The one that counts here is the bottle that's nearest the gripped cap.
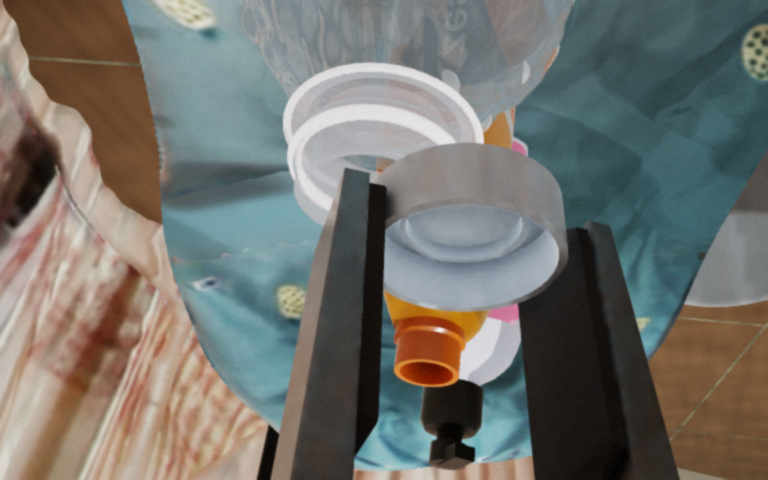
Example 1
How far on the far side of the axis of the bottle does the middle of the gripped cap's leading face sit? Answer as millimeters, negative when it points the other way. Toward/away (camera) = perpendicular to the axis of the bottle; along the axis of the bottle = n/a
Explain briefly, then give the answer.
Leading end at (463,204), bottle at (372,199)
Gap along the axis ≈ 3.5 mm
Pushed straight on, it lands at (464,188)
Its miss has a component of 22.4 px closer to the camera
Scale that way ≈ 3.28 px/mm
Offset = 22.4 / 3.28 = 6.8 mm
=> -6.8
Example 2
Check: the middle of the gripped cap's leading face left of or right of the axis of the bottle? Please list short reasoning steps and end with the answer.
Leading end at (463,204), bottle at (372,199)
Gap along the axis ≈ 3.5 mm
Pushed straight on, it lands at (464,188)
Its miss has a component of 89.9 px right
Scale that way ≈ 5.45 px/mm
Offset = 89.9 / 5.45 = 16.5 mm
=> Right
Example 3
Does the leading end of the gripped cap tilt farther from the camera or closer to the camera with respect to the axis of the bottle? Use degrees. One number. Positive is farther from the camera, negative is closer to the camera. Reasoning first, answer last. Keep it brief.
Leading end at (463,204)
10 mm back along its center line: (464,251)
If it were straight, that would be at (459,251)
The difference has a component of 0.9 px closer to the camera
At about 3.24 px/mm, that's 0.9 / 3.24 = 0.3 mm
Its tail end leans asin(0.3 / 10) = 2° that way, so its leading end points farther from the camera
=> 2
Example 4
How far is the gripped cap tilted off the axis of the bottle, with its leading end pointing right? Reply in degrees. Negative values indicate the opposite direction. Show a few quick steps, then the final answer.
Leading end at (463,204)
10 mm back along its center line: (464,251)
If it were straight, that would be at (459,251)
The difference has a component of 4.6 px right
At about 5.92 px/mm, that's 4.6 / 5.92 = 0.8 mm
Its tail end leans asin(0.8 / 10) = 5° that way, so its leading end points left
=> -5
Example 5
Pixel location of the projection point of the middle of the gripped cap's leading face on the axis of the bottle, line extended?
(370,214)
